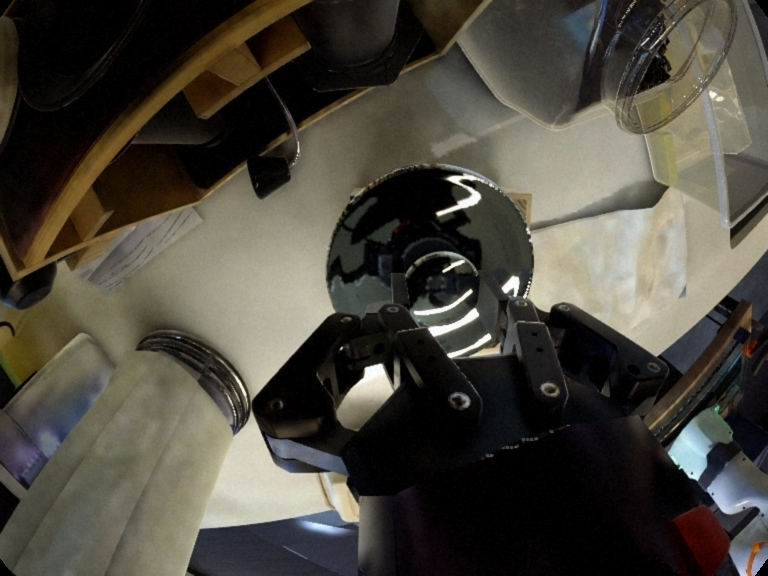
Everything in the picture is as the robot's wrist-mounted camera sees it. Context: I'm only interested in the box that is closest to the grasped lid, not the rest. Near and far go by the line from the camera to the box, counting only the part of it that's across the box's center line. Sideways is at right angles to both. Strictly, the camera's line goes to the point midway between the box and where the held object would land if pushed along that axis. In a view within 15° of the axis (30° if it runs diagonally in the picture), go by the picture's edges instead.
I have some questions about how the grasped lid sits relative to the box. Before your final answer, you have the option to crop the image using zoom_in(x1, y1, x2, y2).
zoom_in(140, 60, 510, 430)
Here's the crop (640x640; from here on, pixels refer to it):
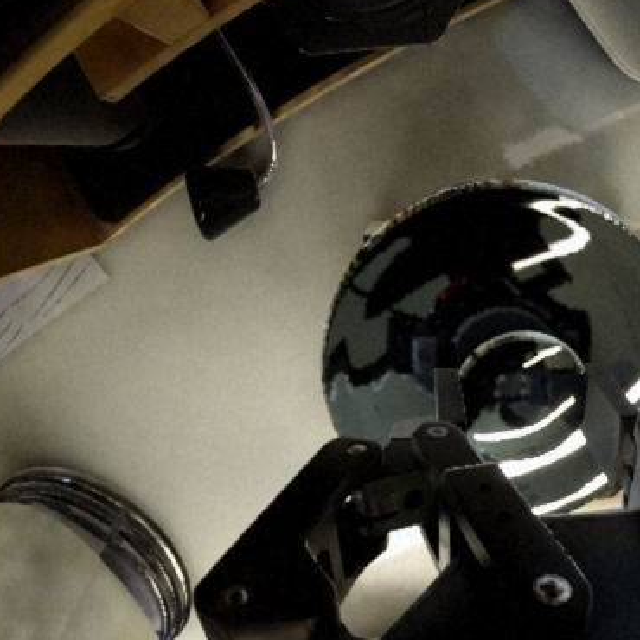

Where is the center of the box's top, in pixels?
[527, 385]

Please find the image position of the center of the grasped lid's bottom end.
[503, 359]

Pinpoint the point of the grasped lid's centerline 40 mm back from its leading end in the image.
[522, 400]

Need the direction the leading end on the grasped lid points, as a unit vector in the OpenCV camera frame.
[-0.01, -0.36, 0.93]

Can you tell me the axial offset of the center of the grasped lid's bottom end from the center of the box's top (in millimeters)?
25.2 mm

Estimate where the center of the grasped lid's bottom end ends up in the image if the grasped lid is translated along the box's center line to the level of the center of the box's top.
[491, 339]

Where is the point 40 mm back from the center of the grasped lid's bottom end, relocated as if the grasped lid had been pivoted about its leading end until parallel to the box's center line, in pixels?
[528, 402]

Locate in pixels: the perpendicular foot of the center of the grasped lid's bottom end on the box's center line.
[541, 409]

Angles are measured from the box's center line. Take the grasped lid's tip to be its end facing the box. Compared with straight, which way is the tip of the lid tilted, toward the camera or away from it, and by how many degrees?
Away from the camera, 2°

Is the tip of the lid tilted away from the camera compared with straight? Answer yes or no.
yes

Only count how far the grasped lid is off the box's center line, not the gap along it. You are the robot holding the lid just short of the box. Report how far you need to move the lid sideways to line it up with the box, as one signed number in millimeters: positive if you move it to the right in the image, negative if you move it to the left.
+2.6 mm

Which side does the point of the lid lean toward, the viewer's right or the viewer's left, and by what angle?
The viewer's right, 2°

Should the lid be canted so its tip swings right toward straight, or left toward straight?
Left

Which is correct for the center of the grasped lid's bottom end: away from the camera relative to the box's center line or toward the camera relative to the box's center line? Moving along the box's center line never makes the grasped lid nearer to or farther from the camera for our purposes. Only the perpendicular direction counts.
Toward
